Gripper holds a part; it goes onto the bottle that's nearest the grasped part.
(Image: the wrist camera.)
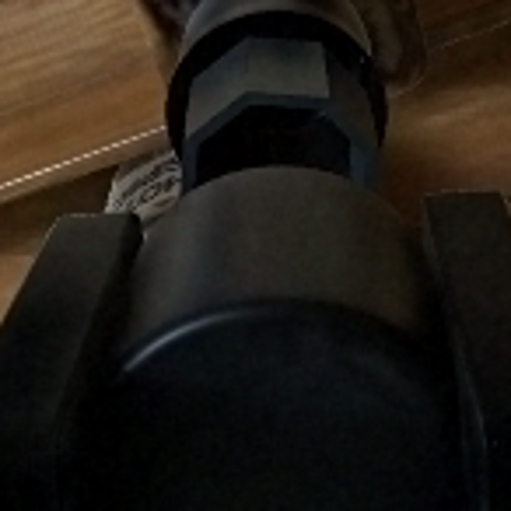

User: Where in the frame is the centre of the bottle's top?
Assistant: [279, 184]
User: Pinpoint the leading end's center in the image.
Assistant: [282, 303]
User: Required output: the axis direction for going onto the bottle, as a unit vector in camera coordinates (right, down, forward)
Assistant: [-0.04, -0.37, 0.93]
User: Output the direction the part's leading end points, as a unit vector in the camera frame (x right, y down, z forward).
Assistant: [-0.02, -0.37, 0.93]
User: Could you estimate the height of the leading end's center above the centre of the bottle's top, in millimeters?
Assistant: 24 mm
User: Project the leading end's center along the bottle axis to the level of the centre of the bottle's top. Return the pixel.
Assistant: [278, 170]
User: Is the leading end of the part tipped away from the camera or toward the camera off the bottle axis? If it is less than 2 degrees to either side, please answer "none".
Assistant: none
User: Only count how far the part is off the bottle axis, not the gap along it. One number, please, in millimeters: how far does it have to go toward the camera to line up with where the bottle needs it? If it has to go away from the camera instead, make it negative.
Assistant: -2 mm
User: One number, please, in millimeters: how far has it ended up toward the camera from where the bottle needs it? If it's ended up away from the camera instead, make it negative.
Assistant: +2 mm
